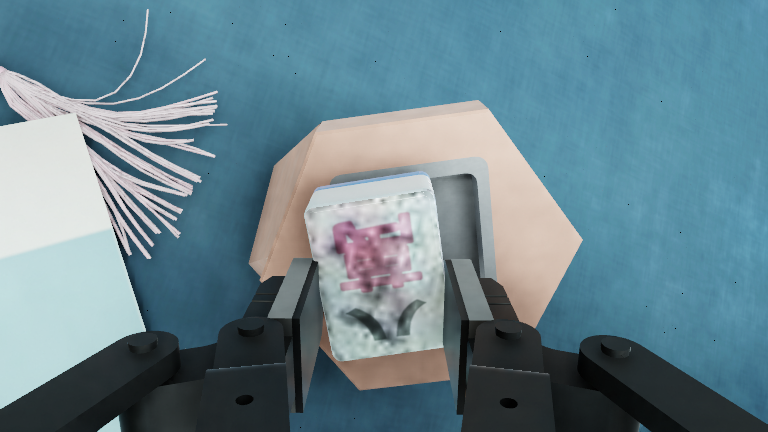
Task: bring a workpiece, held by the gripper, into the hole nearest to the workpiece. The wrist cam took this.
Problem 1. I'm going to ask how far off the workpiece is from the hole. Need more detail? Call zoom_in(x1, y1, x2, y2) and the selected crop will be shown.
zoom_in(220, 40, 560, 380)
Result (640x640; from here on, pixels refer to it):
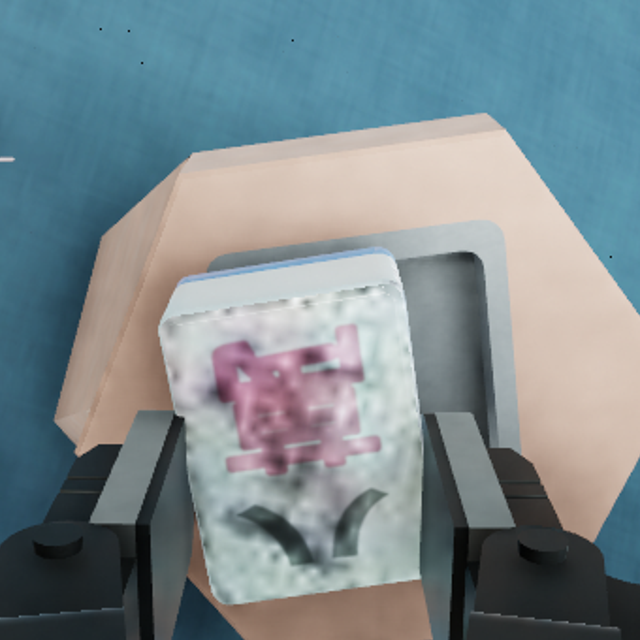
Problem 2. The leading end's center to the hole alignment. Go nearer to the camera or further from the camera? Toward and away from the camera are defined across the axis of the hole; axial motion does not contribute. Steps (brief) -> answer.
Leading end at (305, 397), hole at (374, 416)
Gap along the axis ≈ 4.5 mm
Pushed straight in, it lands at (305, 387)
Its miss has a component of 32.6 px nearer to the camera
Scale that way ≈ 6.0 px/mm
Offset = 32.6 / 6.0 = 5.4 mm
Answer: further
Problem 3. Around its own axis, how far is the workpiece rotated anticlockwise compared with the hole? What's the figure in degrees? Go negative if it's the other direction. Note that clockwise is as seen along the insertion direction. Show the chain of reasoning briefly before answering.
Across its leading end, its midline runs from (200, 412) to (411, 382)
Matched to the hole, that would run from (199, 410) to (411, 383)
So it's rolled about 1° anticlockwise
Answer: 1
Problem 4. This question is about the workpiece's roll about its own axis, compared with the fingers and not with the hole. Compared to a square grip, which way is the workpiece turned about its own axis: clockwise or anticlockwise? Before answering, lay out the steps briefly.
Across its leading end, its midline runs from (200, 412) to (411, 382)
Square in the fingers, that would run from (198, 396) to (412, 398)
So it's rolled about 9° anticlockwise
Answer: anticlockwise
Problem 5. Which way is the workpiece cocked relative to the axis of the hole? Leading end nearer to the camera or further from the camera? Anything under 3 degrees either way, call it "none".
none
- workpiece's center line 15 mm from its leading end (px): (304, 435)
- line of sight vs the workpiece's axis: 20 degrees
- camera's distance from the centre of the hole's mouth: 18.0 cm
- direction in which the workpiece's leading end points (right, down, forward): [0.01, -0.29, 0.96]
